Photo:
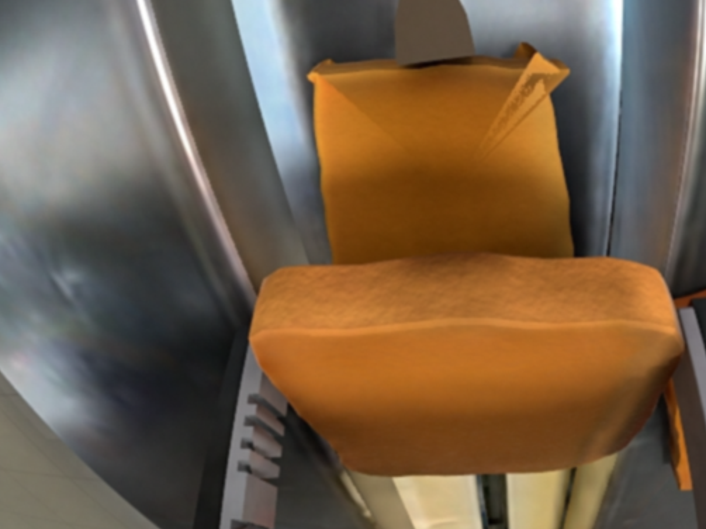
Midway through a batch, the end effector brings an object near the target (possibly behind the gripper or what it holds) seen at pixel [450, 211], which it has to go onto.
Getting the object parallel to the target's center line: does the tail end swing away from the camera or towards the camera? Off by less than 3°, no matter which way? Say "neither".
towards
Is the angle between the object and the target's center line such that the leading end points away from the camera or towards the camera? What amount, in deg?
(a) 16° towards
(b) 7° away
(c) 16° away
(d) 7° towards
a
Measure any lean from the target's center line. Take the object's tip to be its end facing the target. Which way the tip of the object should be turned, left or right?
It should be turned to the left.
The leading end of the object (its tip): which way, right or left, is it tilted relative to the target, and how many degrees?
Right, 4°
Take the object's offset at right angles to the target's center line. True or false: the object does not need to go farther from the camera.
True
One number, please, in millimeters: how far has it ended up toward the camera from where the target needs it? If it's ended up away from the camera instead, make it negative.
-26.3 mm
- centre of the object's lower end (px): (478, 375)
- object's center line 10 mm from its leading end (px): (480, 415)
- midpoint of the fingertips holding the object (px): (470, 335)
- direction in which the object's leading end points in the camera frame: [-0.01, -0.83, 0.56]
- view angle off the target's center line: 30°
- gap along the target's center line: 30.8 mm
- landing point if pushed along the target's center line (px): (468, 291)
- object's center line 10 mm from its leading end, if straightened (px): (482, 409)
